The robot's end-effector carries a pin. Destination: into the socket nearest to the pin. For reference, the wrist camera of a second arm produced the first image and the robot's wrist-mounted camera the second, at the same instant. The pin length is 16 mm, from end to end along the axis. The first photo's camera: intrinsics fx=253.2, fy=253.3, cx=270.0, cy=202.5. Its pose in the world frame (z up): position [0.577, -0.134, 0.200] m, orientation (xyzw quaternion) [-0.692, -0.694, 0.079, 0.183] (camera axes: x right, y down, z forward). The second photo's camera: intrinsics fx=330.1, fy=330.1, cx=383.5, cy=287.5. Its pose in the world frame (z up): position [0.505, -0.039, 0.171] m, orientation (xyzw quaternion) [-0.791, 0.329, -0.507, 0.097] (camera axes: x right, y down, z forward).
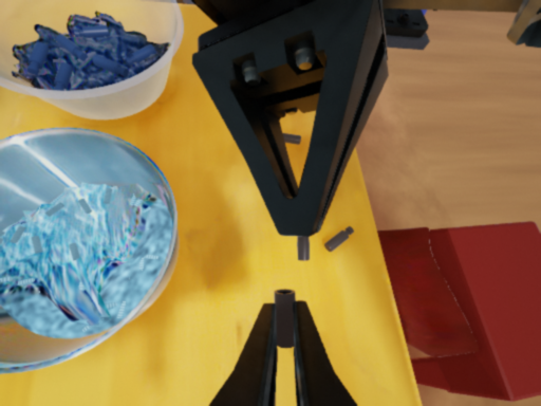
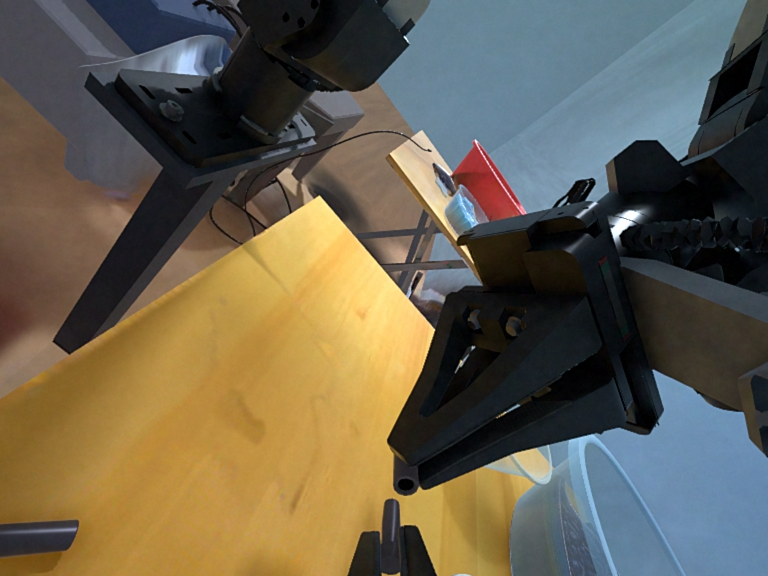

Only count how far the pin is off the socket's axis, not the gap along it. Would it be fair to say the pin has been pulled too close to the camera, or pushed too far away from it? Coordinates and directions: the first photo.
pushed

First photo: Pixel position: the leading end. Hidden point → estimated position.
[303, 260]

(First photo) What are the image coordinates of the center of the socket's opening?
[284, 291]

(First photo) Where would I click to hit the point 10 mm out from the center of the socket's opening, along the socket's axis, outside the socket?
[284, 266]

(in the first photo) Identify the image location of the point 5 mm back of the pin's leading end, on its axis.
[303, 247]

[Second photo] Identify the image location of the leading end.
[391, 504]

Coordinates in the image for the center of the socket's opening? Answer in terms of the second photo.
[405, 486]

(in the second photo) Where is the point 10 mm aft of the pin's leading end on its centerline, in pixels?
[390, 540]

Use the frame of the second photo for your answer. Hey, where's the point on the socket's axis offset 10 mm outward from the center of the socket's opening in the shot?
[406, 515]

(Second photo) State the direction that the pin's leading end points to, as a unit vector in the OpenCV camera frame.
[0.05, -0.31, 0.95]

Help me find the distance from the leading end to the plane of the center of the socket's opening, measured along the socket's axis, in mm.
12.3

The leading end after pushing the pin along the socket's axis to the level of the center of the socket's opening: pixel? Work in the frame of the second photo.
[392, 469]

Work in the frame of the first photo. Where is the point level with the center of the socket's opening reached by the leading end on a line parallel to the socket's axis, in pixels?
[304, 290]
